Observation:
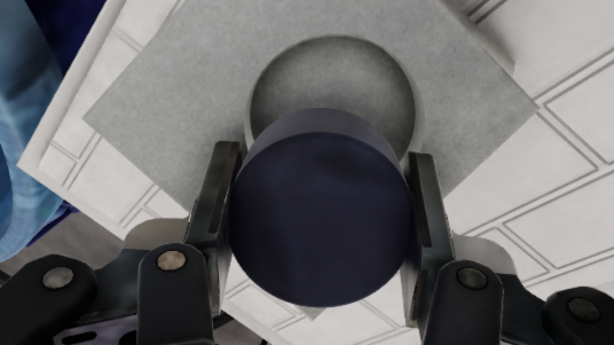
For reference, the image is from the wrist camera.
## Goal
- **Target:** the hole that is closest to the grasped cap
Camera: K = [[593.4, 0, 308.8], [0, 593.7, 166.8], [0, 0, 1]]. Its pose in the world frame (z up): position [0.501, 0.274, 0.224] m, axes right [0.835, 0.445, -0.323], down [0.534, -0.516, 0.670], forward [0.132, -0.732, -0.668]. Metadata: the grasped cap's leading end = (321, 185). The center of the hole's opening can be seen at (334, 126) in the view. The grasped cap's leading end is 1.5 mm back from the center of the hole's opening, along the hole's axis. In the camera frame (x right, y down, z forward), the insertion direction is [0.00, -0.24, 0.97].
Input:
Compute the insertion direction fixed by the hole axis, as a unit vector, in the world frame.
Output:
[0.00, -0.58, -0.81]
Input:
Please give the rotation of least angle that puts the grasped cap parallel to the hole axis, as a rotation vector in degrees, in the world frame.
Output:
[-4, 0, 0]
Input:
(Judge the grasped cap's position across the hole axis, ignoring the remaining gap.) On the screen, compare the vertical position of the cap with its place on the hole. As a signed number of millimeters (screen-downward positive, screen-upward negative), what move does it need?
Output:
-15.5 mm
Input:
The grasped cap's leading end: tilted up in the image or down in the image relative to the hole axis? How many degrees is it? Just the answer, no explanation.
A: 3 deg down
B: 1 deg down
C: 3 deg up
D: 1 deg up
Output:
C
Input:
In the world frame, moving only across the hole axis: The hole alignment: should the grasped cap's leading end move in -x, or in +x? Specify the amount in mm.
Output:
5.6 mm -x
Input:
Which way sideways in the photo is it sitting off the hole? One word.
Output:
left
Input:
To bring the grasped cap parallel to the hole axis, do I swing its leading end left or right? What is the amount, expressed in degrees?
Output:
2 deg left
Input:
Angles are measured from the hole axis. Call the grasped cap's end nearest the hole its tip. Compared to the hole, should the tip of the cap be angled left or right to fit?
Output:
Left.
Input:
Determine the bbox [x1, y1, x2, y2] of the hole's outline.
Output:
[244, 34, 425, 212]
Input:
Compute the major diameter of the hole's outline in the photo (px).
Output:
181
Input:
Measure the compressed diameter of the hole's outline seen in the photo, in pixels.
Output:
177
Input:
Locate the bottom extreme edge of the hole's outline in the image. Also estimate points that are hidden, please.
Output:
(333, 212)
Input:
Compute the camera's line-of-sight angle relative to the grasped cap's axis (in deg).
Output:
19
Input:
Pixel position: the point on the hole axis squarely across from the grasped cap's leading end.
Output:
(334, 127)
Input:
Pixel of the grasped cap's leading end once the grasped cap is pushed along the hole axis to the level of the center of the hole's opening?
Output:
(321, 183)
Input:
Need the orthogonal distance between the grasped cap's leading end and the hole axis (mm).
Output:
15.9
